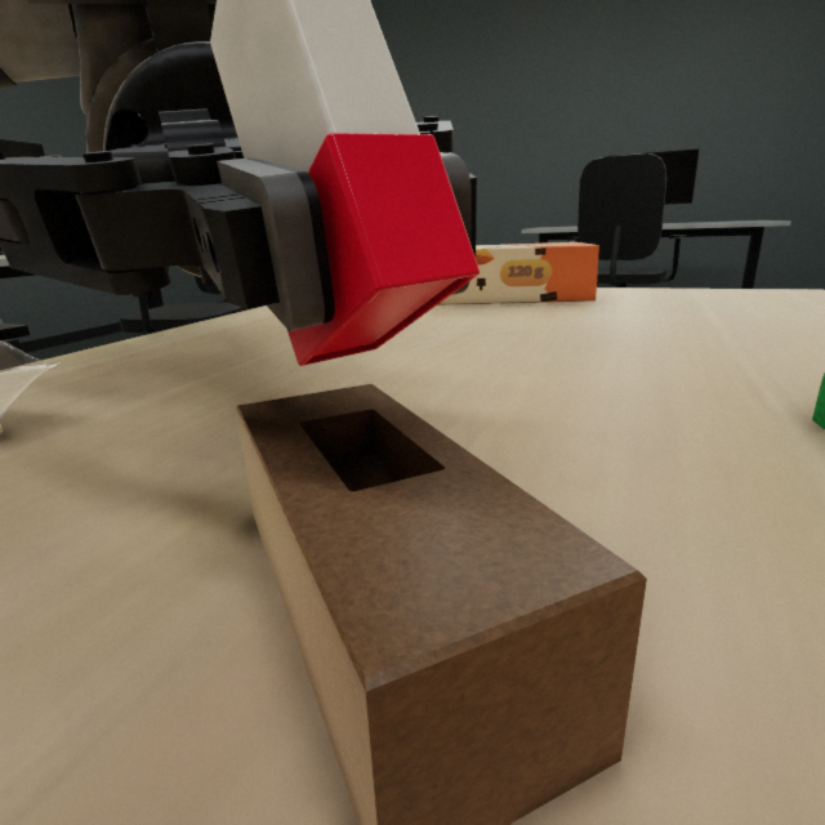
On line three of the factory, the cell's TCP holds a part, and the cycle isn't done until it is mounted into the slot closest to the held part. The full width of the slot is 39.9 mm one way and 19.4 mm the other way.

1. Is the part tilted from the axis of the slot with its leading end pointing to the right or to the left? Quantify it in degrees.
14 degrees right
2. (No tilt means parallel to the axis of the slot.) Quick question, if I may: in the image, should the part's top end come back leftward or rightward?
It should come back 14° rightward.
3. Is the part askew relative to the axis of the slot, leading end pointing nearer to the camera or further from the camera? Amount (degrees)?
23 degrees nearer
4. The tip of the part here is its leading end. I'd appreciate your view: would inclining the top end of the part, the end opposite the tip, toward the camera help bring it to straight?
Yes
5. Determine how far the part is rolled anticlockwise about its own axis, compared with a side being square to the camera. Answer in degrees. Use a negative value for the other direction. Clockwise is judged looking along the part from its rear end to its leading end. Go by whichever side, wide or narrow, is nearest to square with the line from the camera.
+29
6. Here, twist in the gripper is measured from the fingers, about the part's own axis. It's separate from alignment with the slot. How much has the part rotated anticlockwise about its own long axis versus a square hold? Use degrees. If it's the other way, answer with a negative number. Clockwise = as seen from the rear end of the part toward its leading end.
+9
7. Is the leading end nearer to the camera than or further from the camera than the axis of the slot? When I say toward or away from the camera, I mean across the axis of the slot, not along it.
Nearer
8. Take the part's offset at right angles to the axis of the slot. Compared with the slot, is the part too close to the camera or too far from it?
Too close
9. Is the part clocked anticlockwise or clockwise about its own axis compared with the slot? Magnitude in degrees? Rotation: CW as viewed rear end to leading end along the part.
8 degrees anticlockwise
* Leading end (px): (377, 326)
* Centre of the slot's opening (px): (363, 442)
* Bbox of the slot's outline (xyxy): [298, 408, 447, 492]
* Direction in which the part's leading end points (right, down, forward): [0.31, 0.95, -0.04]
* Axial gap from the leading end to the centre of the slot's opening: 28.3 mm
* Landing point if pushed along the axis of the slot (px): (386, 477)
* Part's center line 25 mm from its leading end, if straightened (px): (367, 162)
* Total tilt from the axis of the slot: 27 degrees
